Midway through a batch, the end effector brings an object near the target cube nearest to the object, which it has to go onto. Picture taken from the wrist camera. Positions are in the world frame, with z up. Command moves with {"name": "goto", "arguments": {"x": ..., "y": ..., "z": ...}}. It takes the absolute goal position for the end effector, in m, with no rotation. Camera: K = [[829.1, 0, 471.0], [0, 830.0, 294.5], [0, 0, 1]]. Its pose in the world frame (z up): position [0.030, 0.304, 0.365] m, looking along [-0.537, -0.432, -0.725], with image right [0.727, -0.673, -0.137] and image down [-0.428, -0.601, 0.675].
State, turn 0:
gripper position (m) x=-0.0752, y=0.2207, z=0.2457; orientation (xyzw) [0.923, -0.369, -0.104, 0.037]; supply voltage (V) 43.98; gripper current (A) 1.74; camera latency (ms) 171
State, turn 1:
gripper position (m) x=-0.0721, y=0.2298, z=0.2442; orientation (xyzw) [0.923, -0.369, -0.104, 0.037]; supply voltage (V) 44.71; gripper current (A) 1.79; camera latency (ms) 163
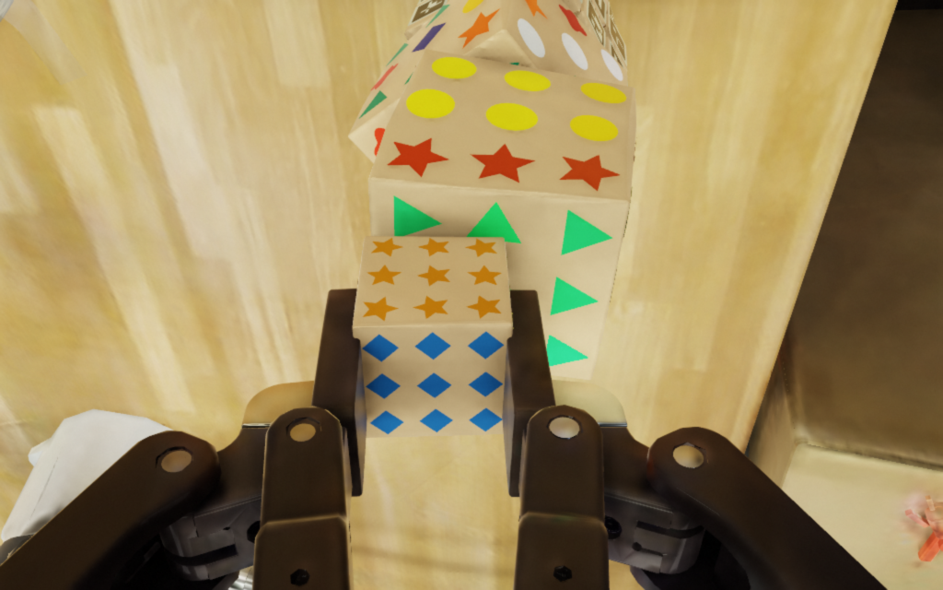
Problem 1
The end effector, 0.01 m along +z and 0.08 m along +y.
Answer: {"name": "goto", "arguments": {"x": -0.0721, "y": 0.3098, "z": 0.2542}}
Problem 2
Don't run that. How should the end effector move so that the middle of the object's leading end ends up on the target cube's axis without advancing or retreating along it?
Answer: {"name": "goto", "arguments": {"x": -0.0665, "y": 0.2191, "z": 0.2442}}
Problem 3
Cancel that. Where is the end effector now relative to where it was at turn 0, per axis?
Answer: x=0.0031, y=0.0091, z=-0.0015
